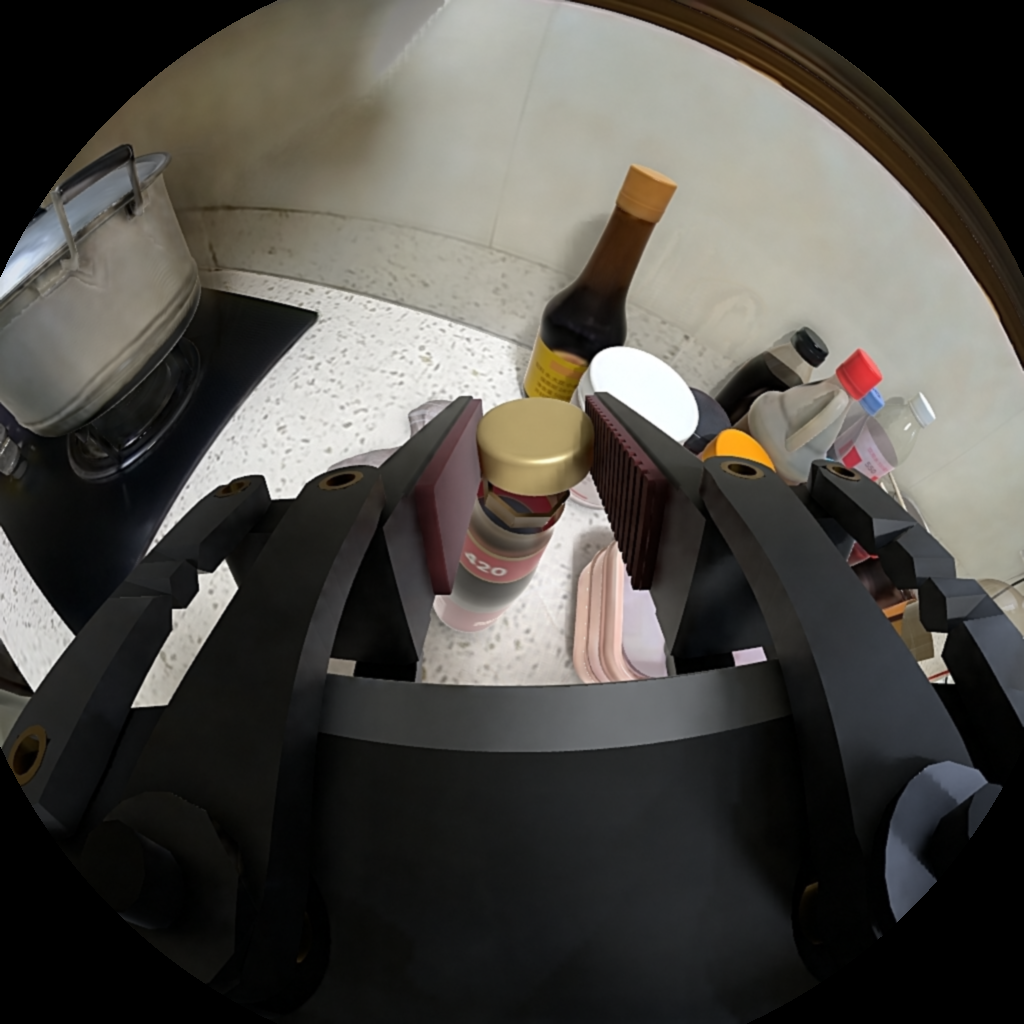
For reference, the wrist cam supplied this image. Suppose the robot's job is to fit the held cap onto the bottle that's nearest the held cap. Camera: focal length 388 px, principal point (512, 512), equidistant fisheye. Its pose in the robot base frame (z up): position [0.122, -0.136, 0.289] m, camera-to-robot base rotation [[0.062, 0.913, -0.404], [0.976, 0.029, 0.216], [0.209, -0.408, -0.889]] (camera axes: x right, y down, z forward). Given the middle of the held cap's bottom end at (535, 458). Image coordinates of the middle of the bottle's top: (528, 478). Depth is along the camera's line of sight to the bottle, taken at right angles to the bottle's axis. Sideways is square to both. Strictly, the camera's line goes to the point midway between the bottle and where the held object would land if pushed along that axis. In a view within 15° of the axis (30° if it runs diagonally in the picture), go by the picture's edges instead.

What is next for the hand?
Tilt the held cap's top 21.7° to the right and 12.7° toward the viewer, pivoting on its bottom. Move the held cap 2 mm toward the viewer. Then slide it straight on.
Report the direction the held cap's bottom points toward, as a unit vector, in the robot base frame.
[0.35, 0.23, -0.91]
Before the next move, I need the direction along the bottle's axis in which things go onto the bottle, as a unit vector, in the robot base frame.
[0.00, 0.00, -1.00]
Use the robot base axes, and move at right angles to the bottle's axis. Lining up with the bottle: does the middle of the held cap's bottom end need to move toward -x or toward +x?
+x
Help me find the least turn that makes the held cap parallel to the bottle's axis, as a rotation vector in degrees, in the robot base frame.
[-14, 21, 0]
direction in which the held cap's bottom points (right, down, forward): [0.06, 0.70, 0.71]
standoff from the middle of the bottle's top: 9 mm
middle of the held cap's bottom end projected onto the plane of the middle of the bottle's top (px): (528, 473)
